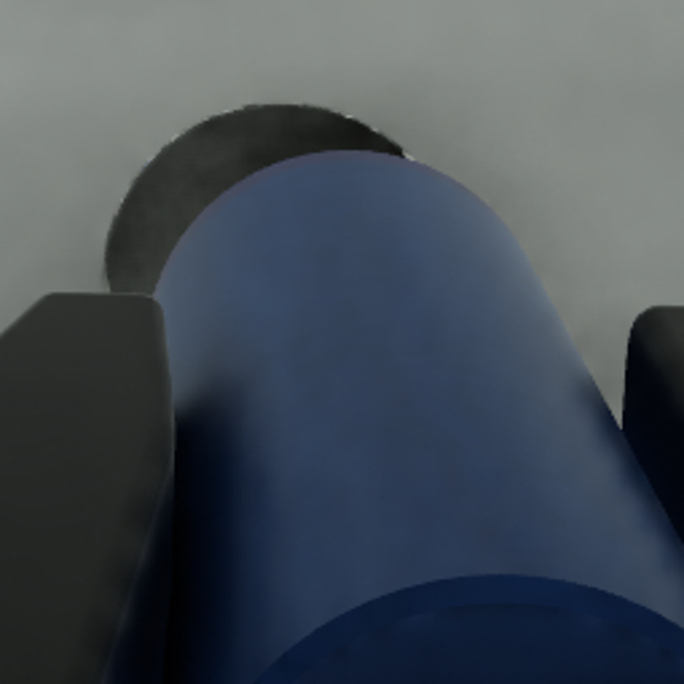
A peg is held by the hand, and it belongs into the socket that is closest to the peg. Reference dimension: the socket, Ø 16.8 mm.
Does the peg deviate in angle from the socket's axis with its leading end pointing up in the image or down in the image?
up

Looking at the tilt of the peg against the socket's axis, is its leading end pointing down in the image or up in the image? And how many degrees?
up, 6°

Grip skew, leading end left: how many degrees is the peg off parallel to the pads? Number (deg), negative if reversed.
0

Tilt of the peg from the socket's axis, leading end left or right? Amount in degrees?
left, 1°

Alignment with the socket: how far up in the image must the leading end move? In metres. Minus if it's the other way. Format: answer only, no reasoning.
-0.0008

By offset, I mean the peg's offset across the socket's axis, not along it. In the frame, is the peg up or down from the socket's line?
It's up from the line in the frame.

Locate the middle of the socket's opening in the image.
(282, 285)

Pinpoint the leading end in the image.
(346, 345)

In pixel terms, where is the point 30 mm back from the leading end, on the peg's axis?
(433, 611)

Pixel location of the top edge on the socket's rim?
(281, 103)

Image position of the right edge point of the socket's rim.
(463, 285)

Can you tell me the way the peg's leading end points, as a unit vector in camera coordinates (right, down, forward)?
[0.01, -0.06, 1.00]

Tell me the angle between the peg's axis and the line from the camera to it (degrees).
16°

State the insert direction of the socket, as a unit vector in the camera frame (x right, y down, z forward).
[0.02, 0.05, 1.00]

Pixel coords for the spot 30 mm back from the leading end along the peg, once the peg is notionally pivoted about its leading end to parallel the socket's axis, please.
(417, 504)

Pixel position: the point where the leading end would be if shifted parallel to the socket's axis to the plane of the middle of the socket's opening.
(312, 267)
